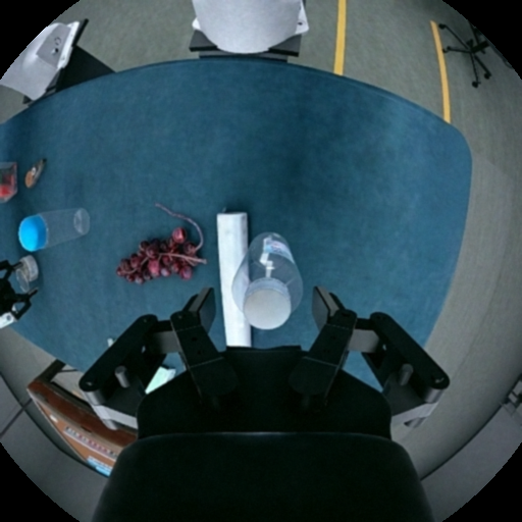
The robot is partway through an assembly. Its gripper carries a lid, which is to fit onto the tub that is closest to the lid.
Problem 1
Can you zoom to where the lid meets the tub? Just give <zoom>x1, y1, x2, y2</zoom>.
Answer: <zoom>0, 240, 110, 350</zoom>
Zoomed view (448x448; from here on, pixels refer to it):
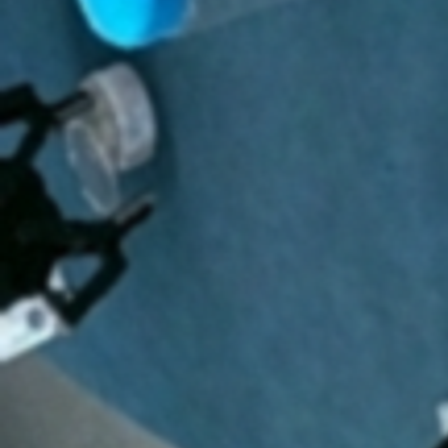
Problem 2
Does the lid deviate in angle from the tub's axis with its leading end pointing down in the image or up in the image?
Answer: up
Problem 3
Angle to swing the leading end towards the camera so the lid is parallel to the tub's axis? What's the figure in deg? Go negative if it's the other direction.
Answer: -2
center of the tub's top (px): [95, 127]
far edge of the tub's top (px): [81, 134]
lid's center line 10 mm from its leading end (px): [93, 167]
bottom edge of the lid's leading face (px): [126, 207]
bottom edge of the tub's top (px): [110, 171]
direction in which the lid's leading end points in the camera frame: [0.03, -0.38, 0.92]
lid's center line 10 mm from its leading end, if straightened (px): [93, 166]
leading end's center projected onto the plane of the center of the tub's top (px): [112, 156]
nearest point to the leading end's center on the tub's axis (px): [88, 130]
